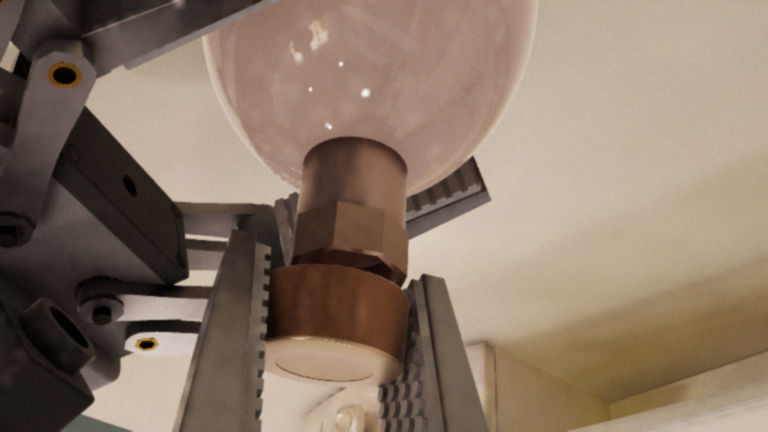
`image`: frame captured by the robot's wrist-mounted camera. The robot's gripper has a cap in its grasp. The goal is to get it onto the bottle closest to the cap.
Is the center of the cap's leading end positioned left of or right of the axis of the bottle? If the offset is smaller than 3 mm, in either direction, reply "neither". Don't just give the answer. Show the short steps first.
Leading end at [333, 293], bottle at [345, 278]
Gap along the axis ≈ 3.4 mm
Pushed straight on, it lands at [335, 278]
Its miss has a component of 10.0 px left
Scale that way ≈ 5.18 px/mm
Offset = 10.0 / 5.18 = 1.9 mm
=> neither

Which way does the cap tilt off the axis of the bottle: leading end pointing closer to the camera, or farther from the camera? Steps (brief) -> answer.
If it were straight, the cap would be seen about 60° from end-on
It's seen about 69° from end-on
Its rear end leans 69 - 60 = 9° farther from the camera, so its leading end points closer to the camera
=> Closer

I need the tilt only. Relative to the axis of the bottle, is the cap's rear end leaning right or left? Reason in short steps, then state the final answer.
Leading end at [333, 293]
10 mm back along its center line: [327, 343]
If it were straight, that would be at [329, 340]
The difference has a component of 1.9 px left
At about 5.4 px/mm, that's 1.9 / 5.4 = 0.4 mm
Its rear end leans asin(0.4 / 10) = 2° that way, so its leading end points right
=> Left

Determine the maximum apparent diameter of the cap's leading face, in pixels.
153 px

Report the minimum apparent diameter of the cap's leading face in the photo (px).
55 px

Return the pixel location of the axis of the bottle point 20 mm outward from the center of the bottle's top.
[336, 373]

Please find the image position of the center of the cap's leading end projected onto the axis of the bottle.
[343, 294]
